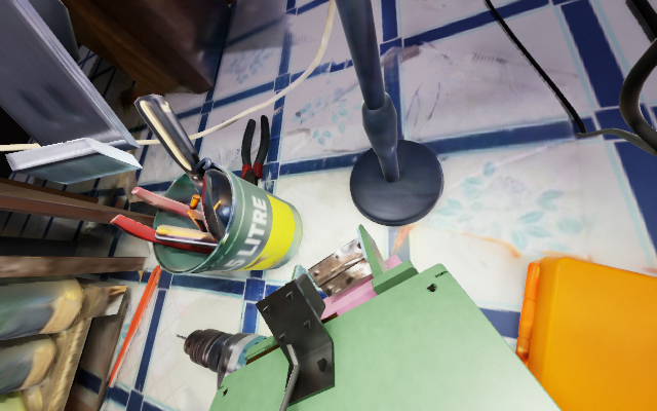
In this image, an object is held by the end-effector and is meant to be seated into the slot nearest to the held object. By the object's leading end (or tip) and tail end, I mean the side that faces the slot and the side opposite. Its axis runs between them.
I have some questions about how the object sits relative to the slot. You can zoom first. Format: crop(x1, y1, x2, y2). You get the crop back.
crop(290, 200, 420, 330)
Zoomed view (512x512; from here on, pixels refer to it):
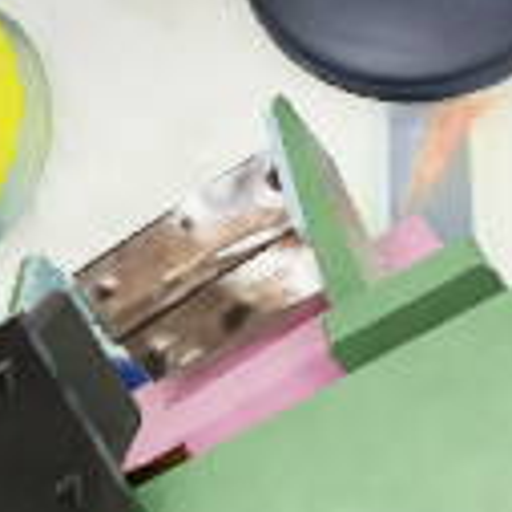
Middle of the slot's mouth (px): (273, 337)
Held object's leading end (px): (260, 323)
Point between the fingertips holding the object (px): (172, 214)
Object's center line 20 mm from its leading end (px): (217, 264)
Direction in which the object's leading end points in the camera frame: [0.58, 0.81, 0.09]
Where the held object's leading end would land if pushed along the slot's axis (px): (281, 350)
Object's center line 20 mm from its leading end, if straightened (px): (216, 266)
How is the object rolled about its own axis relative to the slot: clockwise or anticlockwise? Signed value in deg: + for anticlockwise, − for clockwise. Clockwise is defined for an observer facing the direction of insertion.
-4
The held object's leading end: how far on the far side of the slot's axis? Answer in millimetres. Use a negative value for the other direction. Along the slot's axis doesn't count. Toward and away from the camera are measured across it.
-7.7
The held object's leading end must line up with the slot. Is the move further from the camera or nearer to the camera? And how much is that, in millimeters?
Further, 7.7 mm
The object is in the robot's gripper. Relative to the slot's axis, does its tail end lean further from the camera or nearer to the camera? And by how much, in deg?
Further, 1 deg
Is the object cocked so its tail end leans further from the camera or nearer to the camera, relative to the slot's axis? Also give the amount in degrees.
Further, 1 deg
